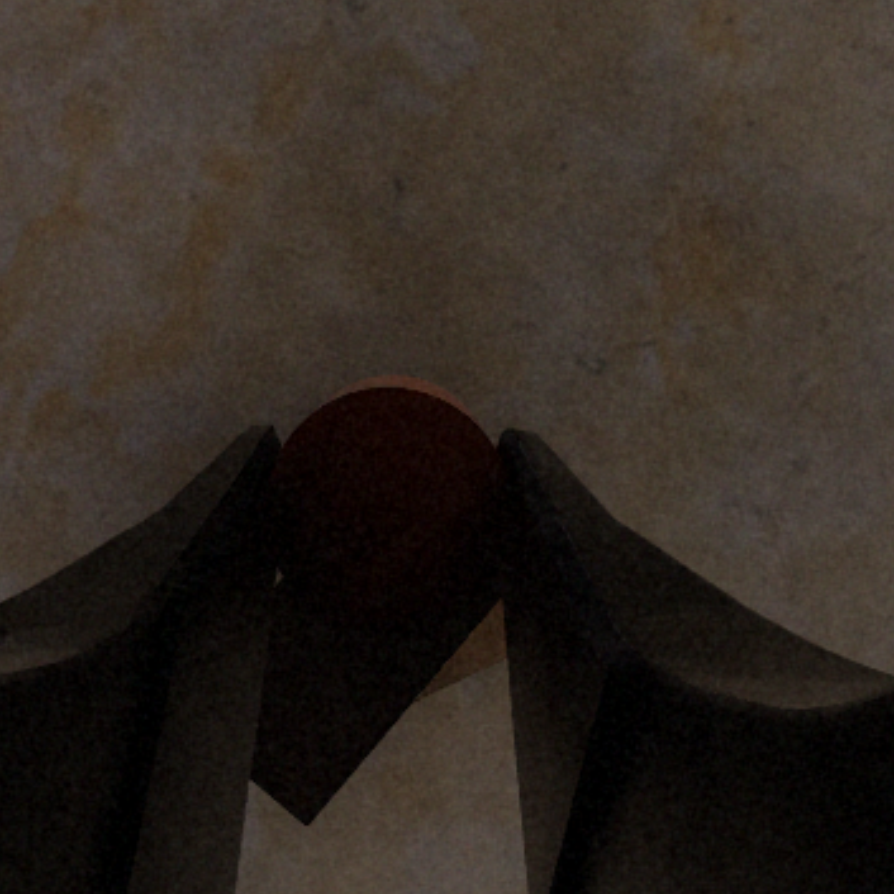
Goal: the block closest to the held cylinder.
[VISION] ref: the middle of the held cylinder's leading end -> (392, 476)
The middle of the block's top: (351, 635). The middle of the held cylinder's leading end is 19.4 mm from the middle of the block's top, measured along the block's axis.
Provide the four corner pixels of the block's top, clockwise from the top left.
(397, 438), (539, 556), (306, 830), (168, 713)

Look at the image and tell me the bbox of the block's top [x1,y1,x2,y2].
[168, 438, 539, 830]

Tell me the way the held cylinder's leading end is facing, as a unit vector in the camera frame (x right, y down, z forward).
[0.03, 0.01, 1.00]

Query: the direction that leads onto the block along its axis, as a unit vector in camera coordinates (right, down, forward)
[0.05, -0.03, 1.00]

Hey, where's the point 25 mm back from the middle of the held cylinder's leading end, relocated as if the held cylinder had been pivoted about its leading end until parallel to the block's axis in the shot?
(383, 514)

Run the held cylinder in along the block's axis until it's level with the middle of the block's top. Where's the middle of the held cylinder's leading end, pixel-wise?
(398, 454)

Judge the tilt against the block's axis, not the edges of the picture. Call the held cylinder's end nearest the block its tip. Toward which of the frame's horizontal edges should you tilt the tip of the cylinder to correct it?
Toward the top edge

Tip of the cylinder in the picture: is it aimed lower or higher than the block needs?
lower

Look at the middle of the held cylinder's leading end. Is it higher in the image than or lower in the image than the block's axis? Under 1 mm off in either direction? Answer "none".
Higher

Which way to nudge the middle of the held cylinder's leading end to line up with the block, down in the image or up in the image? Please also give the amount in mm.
Down, 30.3 mm

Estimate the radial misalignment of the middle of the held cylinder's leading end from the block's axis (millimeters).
31.3 mm
